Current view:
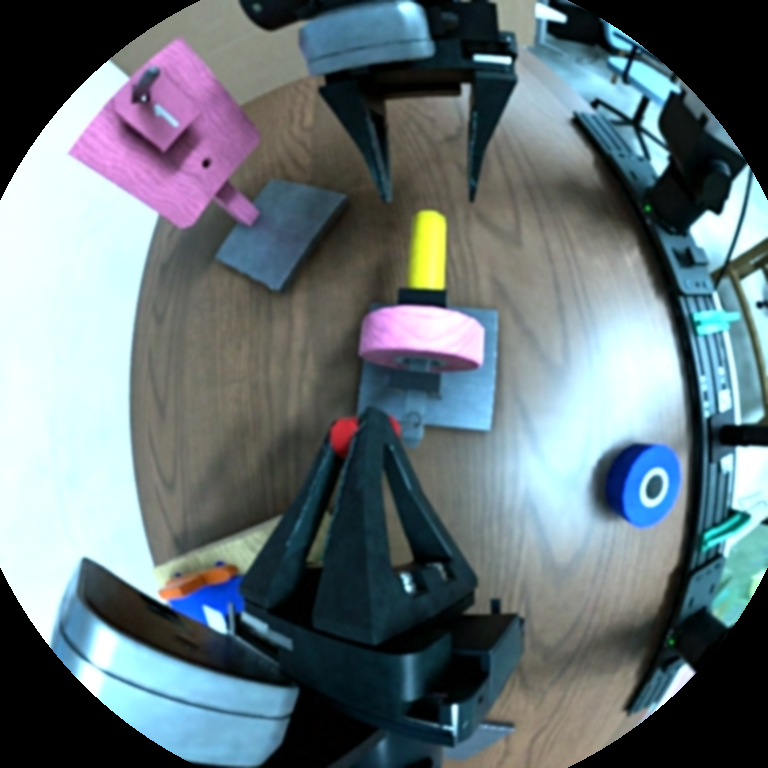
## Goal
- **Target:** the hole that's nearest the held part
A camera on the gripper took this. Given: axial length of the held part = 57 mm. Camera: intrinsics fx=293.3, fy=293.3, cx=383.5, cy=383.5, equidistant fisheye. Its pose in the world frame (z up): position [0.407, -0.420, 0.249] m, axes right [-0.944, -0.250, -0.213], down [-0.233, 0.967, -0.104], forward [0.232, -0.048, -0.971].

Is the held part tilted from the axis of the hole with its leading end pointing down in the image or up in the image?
up

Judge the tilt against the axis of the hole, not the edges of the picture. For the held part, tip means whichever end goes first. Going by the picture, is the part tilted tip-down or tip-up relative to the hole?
tip-up

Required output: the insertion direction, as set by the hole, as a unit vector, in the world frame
[0.00, 0.00, -1.00]

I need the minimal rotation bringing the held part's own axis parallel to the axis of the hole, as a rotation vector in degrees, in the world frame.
[9, -18, 0]

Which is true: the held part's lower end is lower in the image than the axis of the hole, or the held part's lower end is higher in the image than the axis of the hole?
lower

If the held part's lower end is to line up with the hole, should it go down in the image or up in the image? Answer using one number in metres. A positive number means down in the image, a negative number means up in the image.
-0.0027

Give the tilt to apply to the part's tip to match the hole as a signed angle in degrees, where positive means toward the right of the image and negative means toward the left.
-20°

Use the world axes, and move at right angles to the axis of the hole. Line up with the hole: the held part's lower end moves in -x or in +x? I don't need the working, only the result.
+x
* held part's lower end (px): [412, 425]
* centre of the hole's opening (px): [412, 419]
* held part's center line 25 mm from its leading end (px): [388, 430]
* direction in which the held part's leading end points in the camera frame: [0.53, 0.02, 0.85]
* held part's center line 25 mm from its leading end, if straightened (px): [406, 427]
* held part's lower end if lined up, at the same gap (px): [411, 420]
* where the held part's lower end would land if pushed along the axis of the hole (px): [413, 424]
